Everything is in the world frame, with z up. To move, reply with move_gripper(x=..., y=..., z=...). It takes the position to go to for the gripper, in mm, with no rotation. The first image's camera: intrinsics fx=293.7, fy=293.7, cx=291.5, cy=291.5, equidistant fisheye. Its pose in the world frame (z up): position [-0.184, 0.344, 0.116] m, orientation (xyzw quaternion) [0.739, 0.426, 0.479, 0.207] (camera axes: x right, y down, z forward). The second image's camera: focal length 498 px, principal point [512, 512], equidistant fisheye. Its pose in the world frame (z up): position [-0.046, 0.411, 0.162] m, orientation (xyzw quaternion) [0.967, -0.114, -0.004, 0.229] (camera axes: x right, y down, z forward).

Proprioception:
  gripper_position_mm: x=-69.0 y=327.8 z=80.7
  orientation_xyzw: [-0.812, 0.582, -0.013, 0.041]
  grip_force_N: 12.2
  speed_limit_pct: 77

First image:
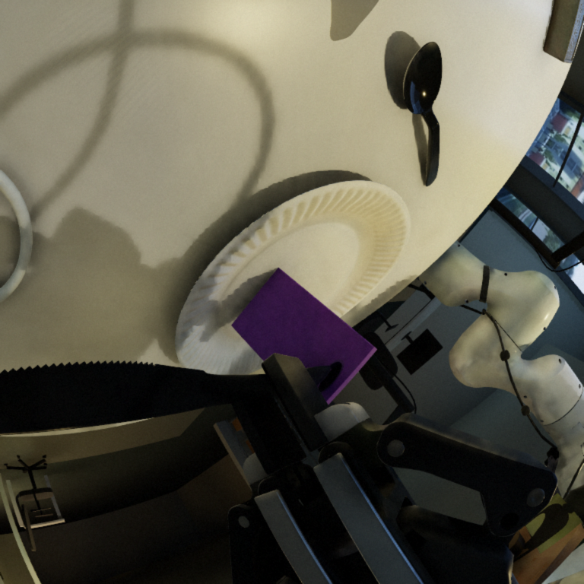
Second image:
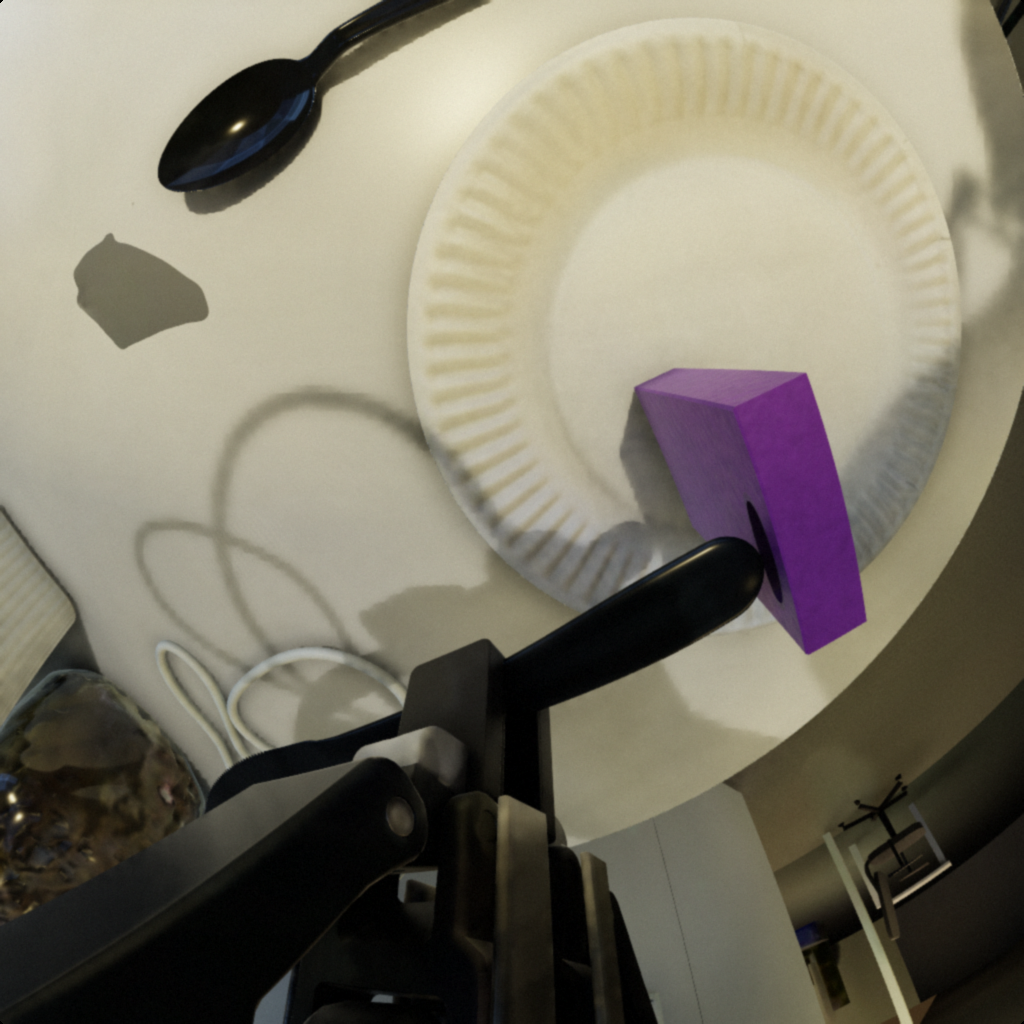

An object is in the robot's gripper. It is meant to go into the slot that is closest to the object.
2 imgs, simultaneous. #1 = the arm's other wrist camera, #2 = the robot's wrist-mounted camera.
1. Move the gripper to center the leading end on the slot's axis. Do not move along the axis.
move_gripper(x=-69.3, y=329.0, z=82.1)
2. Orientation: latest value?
[-0.812, 0.582, -0.013, 0.041]
